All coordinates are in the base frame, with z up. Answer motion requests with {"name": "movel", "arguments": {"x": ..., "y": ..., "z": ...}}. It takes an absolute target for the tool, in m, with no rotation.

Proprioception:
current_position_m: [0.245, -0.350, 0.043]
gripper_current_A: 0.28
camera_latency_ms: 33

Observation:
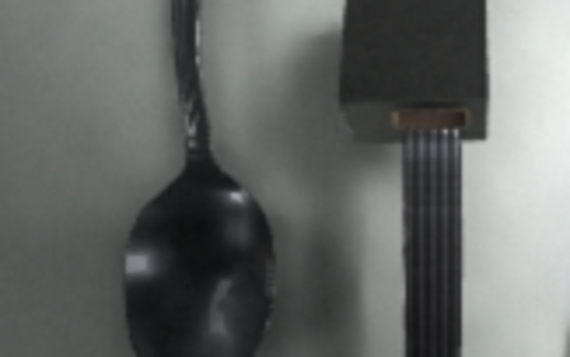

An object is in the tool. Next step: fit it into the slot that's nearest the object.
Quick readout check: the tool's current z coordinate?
0.043
